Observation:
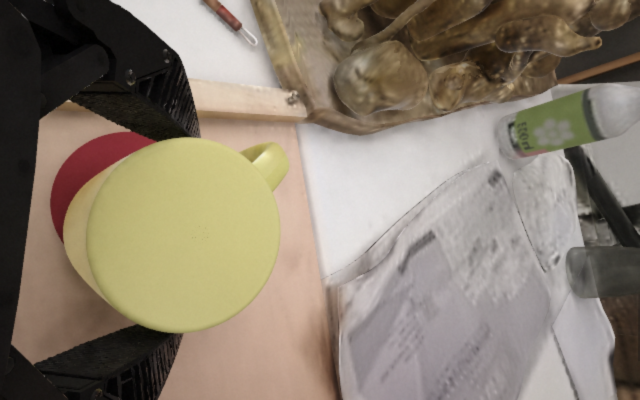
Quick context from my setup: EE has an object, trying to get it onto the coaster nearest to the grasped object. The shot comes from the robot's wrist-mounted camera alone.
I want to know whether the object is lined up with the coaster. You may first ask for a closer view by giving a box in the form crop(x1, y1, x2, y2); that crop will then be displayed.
crop(0, 20, 380, 400)
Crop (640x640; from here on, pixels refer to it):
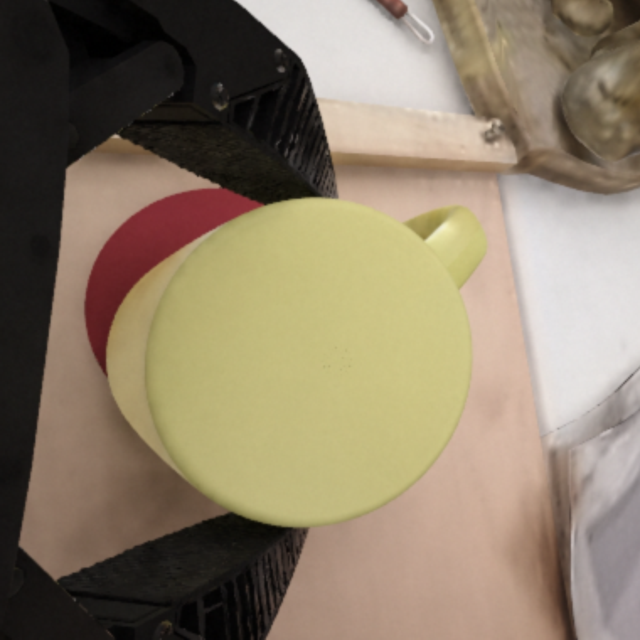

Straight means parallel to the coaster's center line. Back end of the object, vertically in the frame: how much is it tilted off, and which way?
7°, down

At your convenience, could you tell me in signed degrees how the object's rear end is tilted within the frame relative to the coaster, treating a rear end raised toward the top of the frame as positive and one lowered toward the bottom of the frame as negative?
-7°

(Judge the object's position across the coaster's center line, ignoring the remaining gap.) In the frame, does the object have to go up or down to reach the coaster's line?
It has to go up in the frame.

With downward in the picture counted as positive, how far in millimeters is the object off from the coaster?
+16.9 mm

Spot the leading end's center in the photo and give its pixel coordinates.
(237, 352)

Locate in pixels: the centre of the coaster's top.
(236, 309)

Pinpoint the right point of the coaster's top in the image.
(356, 321)

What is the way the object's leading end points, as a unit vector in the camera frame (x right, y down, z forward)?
[-0.62, 0.03, 0.79]

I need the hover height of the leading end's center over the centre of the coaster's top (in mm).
7.4 mm

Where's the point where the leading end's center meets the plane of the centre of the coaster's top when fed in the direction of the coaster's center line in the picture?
(232, 354)

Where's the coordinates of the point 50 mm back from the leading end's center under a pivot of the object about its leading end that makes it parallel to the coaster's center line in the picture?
(280, 337)

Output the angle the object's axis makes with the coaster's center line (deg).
7°
